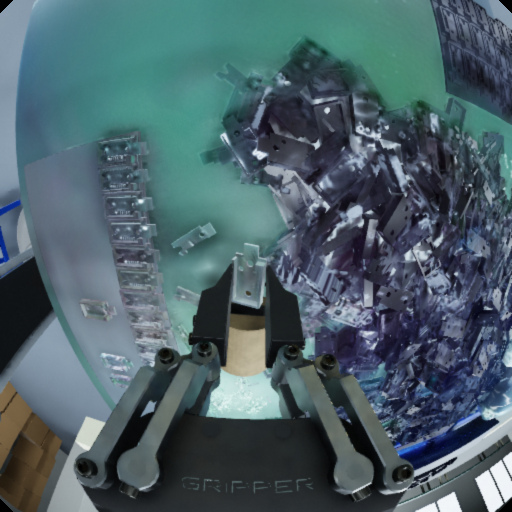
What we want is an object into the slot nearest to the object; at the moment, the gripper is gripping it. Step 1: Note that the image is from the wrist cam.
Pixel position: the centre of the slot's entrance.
(246, 309)
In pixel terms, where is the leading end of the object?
(246, 302)
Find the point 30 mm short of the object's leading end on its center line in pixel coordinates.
(249, 259)
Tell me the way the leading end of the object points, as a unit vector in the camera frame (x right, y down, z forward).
[-0.07, 0.90, 0.43]
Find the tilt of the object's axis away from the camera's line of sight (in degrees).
53.5°
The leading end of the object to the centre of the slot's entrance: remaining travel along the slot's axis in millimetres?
6.0 mm
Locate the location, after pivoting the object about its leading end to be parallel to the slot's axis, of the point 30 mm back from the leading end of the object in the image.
(250, 258)
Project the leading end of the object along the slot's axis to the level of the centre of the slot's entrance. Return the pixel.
(245, 310)
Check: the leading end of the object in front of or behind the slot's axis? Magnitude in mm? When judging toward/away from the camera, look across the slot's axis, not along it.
in front, 0.9 mm
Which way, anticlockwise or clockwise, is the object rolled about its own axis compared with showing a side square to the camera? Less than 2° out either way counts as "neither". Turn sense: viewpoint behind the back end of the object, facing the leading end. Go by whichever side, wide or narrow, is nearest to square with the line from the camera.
clockwise
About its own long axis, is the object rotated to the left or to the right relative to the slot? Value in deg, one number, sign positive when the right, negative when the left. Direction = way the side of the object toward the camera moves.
-19.1
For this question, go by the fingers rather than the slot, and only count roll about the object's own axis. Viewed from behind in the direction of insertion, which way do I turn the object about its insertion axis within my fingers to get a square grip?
Anticlockwise
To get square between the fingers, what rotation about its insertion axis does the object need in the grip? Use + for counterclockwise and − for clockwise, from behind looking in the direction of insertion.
19.8°
